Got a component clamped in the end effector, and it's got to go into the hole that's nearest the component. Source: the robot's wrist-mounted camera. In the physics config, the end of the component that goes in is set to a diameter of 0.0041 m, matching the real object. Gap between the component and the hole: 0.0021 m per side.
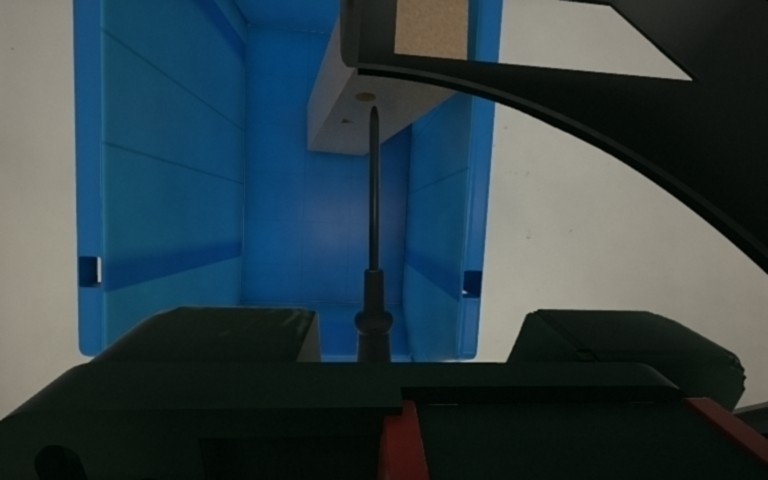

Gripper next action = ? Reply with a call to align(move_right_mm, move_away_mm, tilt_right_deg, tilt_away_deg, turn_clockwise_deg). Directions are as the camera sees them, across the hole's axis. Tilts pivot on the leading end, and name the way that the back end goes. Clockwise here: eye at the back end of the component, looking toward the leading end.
align(-3.4, 1.6, 0, -1, 0)
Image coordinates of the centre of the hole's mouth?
(365, 97)
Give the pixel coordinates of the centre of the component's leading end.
(374, 106)
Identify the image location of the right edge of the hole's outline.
(376, 97)
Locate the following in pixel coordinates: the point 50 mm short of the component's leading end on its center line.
(374, 234)
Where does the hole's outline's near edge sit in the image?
(365, 92)
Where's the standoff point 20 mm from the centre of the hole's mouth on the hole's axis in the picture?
(365, 149)
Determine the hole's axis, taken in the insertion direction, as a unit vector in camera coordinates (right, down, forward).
[0.01, -1.00, -0.07]
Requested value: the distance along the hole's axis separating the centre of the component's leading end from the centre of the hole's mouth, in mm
3.9 mm
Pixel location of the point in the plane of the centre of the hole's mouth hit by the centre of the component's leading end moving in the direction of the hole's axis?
(374, 95)
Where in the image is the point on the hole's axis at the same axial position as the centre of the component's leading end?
(365, 107)
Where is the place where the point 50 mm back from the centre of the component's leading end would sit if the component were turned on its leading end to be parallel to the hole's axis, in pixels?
(373, 234)
